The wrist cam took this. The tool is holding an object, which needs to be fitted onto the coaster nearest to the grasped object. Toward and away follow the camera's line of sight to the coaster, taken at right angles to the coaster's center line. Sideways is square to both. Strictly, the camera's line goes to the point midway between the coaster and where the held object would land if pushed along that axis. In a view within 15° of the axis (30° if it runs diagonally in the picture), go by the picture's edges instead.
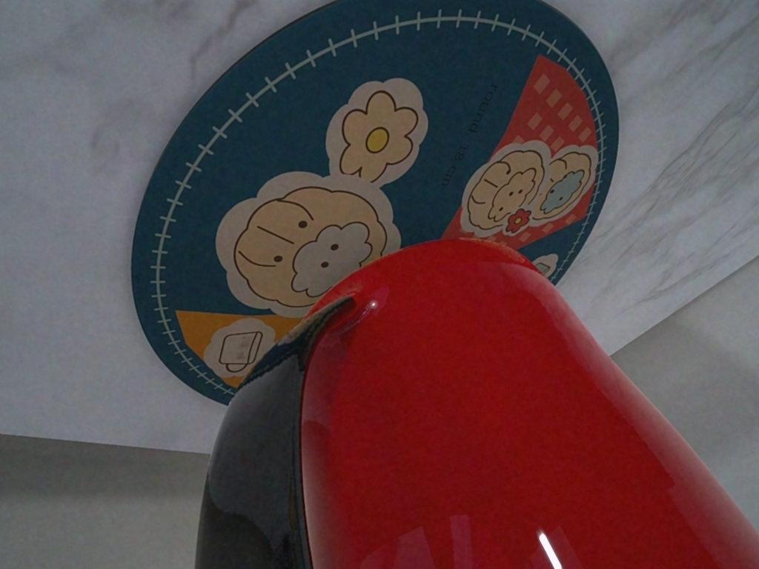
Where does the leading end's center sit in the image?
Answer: [413, 328]
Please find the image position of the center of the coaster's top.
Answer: [410, 278]
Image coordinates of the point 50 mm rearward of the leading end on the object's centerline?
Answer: [484, 486]
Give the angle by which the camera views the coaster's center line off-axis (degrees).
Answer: 51°
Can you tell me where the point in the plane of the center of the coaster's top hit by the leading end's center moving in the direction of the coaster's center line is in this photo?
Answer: [383, 277]
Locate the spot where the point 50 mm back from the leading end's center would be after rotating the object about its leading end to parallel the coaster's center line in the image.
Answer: [500, 478]
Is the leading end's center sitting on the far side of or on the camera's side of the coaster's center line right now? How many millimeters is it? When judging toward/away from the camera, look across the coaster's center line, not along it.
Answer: Camera's side, 9 mm
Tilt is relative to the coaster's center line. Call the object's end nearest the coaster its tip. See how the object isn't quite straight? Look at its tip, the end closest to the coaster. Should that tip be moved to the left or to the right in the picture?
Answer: Left
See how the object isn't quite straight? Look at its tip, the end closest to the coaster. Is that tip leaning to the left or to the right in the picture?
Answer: Right
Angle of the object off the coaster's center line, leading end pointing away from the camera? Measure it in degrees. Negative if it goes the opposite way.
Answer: -1
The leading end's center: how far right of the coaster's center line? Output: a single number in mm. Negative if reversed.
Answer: -8
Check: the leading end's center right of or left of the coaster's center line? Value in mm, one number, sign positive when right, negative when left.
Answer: -8
